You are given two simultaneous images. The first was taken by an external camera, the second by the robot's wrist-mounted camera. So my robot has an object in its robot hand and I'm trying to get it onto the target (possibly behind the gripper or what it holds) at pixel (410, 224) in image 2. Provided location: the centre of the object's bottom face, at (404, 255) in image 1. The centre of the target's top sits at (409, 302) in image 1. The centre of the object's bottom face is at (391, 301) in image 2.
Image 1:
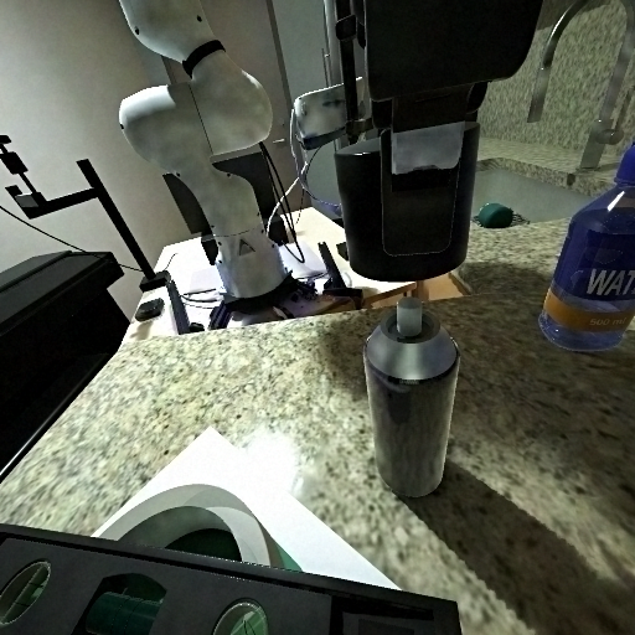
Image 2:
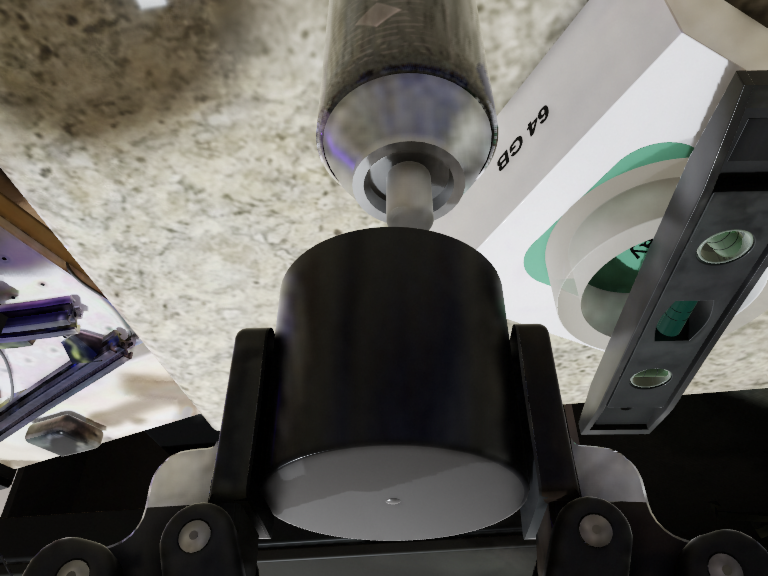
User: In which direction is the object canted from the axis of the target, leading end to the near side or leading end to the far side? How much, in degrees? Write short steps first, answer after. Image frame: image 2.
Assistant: Leading end at (391, 301)
30 mm back along its center line: (392, 419)
If it were straight, that would be at (392, 418)
The difference has a component of 0.9 px to the far side
At about 2.3 px/mm, that's 0.9 / 2.3 = 0.4 mm
Its rear end leans asin(0.4 / 30) = 1° that way, so its leading end points to the near side
Answer: near side, 1 degree
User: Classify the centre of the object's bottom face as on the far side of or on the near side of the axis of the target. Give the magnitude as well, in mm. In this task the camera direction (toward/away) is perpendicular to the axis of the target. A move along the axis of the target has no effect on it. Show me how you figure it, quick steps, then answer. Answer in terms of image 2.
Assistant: Image 2: leading end at (391, 301), target at (410, 224)
Image 1: leading end at (404, 255), target at (409, 302)
Let g be the gap along the axis, d the offset away from image 2's camera, and s the offset to the right in image 2
s ≈ -5.0 mm
In image 2 it looks 17.7 mm out along the axis: 0.72 g + 0.7 d + 0.01 s = 17.7
In image 1 it looks -2.3 mm across the axis (right is positive): -0.99 d + 0.11 s = -2.3
Solving: g = 22.9 mm, d = 1.8 mm
Answer: far side, 1.8 mm
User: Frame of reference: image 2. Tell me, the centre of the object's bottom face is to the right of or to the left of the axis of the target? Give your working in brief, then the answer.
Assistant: Leading end at (391, 301), target at (410, 224)
Gap along the axis ≈ 23.0 mm
Pushed straight on, it lands at (390, 229)
Its miss has a component of 19.9 px left
Scale that way ≈ 3.95 px/mm
Offset = 19.9 / 3.95 = 5.0 mm
Answer: left
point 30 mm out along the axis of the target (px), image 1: (409, 244)
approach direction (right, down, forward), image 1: [0.18, 0.80, 0.57]
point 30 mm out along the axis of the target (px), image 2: (413, 320)
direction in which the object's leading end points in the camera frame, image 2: [0.00, -0.79, 0.61]
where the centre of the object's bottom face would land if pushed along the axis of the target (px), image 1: (404, 296)
